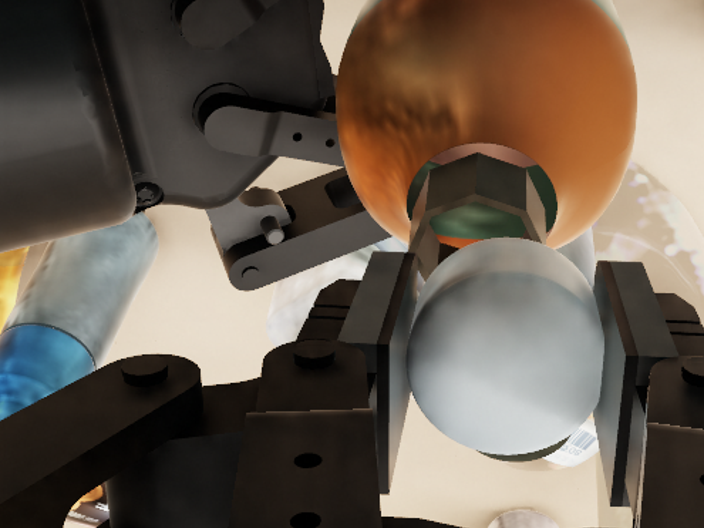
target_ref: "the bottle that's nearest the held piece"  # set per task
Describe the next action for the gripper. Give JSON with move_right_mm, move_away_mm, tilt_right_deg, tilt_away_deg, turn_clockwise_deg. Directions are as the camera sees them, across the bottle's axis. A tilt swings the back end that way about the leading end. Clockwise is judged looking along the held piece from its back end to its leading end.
{"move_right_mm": -5.2, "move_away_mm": -0.1, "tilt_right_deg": 0, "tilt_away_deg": 17, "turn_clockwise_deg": 0}
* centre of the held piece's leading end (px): (506, 322)
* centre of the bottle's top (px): (476, 252)
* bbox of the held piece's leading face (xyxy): [414, 235, 598, 404]
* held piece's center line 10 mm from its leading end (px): (506, 348)
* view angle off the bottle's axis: 37°
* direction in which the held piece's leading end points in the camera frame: [0.05, -0.38, 0.92]
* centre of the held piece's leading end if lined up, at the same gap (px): (473, 321)
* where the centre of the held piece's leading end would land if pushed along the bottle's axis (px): (506, 253)
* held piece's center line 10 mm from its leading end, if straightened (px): (506, 365)
